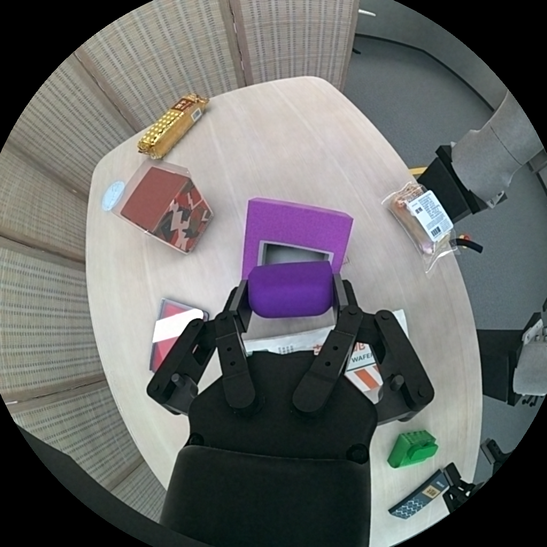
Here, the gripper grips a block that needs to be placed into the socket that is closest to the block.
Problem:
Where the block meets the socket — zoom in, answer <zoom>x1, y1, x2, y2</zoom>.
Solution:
<zoom>260, 200, 370, 310</zoom>
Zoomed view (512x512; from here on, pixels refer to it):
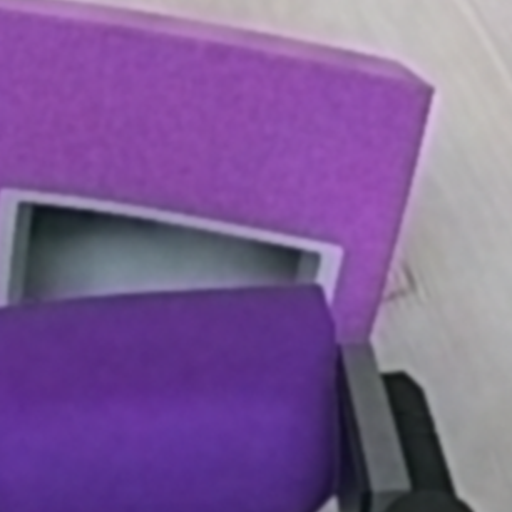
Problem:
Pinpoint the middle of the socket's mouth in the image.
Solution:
[158, 296]
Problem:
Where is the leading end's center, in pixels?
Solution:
[152, 372]
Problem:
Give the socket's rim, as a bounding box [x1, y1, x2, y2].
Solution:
[0, 196, 324, 391]
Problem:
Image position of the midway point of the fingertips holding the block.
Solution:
[143, 408]
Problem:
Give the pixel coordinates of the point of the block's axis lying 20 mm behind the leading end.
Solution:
[145, 423]
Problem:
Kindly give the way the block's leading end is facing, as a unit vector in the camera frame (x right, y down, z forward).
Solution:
[0.14, -0.38, 0.91]
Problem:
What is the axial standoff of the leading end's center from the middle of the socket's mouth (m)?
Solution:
0.037
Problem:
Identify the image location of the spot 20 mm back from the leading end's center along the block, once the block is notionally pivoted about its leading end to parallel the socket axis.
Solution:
[146, 428]
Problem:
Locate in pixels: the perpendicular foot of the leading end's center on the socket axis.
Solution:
[150, 374]
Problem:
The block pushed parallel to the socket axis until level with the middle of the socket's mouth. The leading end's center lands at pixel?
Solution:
[160, 294]
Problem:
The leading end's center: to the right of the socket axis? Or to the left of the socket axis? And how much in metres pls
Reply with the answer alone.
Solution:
0.000 m
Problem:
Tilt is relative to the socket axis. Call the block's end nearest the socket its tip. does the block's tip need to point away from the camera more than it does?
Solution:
no
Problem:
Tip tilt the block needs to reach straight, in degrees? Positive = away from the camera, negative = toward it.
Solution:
-2°
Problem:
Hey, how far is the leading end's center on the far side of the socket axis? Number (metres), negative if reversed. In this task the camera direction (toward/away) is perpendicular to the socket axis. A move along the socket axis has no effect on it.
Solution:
0.000
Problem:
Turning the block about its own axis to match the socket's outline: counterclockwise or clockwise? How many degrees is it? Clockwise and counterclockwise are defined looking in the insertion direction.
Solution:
15 degrees clockwise
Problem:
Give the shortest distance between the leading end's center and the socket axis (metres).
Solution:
0.001
